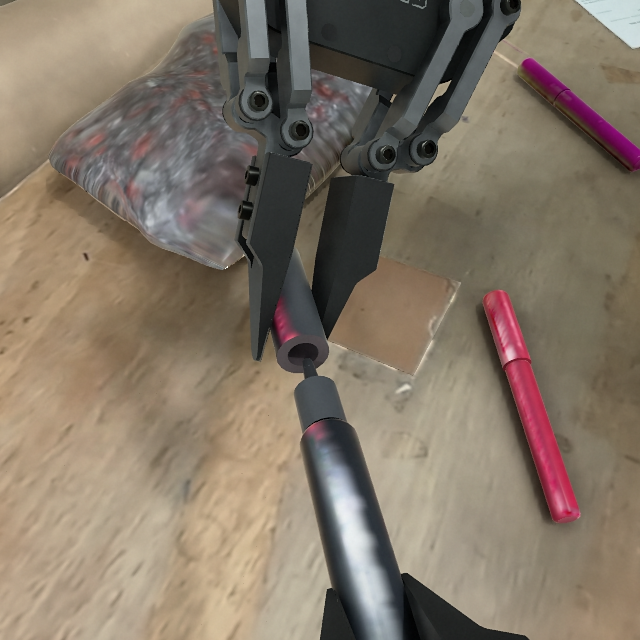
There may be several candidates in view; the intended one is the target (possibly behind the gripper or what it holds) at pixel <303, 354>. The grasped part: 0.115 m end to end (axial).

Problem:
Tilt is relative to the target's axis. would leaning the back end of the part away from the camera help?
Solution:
yes
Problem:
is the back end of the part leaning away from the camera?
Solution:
no
